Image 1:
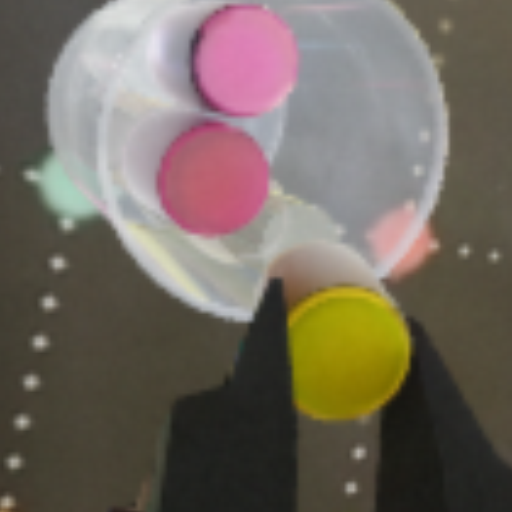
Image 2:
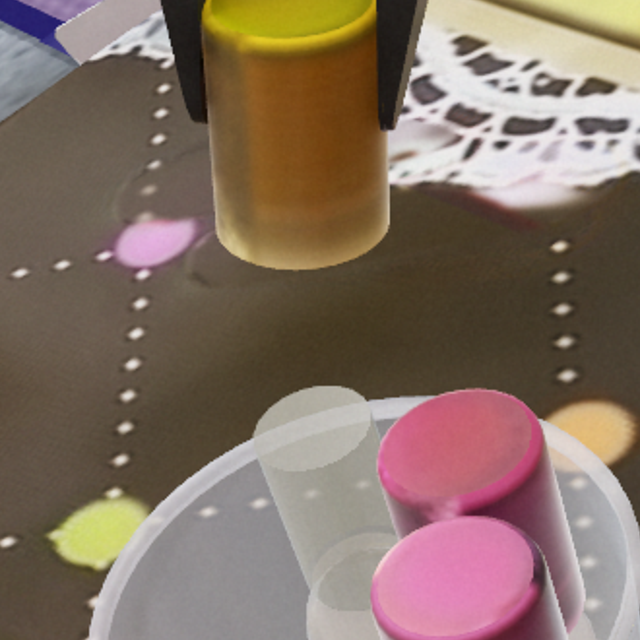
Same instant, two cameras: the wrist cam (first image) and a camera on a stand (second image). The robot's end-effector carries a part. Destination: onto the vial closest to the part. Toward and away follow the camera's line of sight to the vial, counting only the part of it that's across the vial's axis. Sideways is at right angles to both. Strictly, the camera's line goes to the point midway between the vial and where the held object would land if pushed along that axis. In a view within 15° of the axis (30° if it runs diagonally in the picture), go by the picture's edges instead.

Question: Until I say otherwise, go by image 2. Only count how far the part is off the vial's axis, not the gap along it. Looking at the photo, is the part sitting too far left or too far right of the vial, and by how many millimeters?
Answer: Too far right, 5.8 mm

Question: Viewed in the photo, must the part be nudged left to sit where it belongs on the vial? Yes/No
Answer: Yes

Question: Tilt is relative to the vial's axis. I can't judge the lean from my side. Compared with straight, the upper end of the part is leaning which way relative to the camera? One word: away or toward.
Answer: away

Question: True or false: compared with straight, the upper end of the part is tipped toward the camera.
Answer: False

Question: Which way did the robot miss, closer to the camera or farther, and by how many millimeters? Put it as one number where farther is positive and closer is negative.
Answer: +3.3 mm

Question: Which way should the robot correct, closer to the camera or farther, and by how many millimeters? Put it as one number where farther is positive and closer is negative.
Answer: -3.3 mm

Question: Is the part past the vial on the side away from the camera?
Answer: Yes

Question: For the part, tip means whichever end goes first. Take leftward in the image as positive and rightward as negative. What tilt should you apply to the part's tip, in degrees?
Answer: -13°

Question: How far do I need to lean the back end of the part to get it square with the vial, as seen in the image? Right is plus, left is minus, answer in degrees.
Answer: -13°

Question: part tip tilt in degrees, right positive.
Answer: -13
